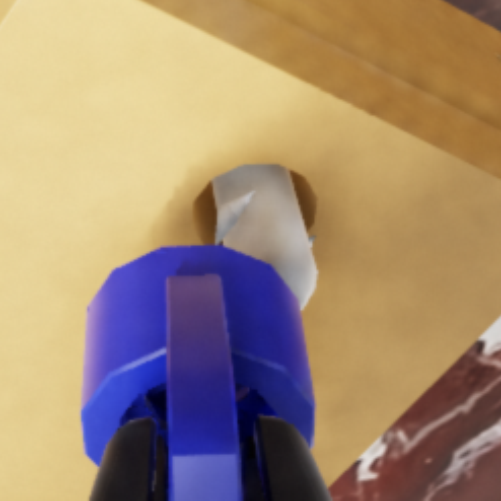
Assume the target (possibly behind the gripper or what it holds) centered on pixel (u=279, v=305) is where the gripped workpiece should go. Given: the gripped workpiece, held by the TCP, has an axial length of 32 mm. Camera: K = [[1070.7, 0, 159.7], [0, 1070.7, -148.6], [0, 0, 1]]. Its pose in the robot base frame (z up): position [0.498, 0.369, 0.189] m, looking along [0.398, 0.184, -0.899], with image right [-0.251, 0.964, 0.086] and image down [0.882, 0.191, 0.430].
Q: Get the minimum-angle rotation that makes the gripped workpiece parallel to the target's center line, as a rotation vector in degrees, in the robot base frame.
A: [-4, -1, 0]

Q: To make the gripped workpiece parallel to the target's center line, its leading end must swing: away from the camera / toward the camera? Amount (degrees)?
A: Toward, 1°

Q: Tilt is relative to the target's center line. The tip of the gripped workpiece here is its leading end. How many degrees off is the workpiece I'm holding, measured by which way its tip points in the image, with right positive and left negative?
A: 4°

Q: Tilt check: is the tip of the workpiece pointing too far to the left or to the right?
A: right

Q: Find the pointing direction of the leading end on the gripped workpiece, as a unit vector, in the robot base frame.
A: [-0.01, 0.07, -1.00]

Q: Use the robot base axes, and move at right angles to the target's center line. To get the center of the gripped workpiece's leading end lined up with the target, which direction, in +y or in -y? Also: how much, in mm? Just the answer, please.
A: +y, 9.3 mm

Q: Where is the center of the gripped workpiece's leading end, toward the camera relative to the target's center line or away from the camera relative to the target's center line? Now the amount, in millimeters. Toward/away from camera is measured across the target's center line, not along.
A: Toward, 2.7 mm

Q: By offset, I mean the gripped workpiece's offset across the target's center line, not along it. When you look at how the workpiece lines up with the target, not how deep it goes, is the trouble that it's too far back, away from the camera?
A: No

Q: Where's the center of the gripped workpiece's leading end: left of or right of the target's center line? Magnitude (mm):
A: Left, 9.0 mm

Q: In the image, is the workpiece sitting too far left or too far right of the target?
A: Left
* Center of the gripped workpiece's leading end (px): (193, 319)
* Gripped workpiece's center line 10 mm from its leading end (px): (197, 409)
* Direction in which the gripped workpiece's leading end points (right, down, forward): [-0.01, -0.43, 0.90]
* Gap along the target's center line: 2.1 mm
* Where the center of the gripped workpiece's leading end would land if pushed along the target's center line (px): (190, 302)
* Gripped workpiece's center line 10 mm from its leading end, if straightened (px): (205, 409)
